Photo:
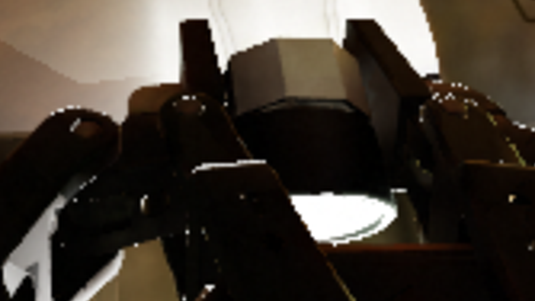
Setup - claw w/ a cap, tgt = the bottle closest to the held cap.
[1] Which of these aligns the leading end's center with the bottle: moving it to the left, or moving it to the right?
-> right

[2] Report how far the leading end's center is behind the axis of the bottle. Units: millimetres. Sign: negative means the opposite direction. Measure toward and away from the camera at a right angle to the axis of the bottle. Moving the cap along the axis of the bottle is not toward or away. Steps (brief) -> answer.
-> Leading end at (290, 140), bottle at (297, 129)
Gap along the axis ≈ 0.6 mm
Pushed straight on, it lands at (290, 137)
Its miss has a component of 7.5 px away from the viewer
Scale that way ≈ 2.01 px/mm
Offset = 7.5 / 2.01 = 3.7 mm
Answer: 3.7

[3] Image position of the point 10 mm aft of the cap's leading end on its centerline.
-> (298, 188)

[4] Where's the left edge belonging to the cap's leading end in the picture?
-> (208, 150)

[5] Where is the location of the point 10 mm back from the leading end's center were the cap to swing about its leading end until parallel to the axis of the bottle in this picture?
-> (298, 187)

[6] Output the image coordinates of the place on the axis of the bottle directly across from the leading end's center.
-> (298, 132)
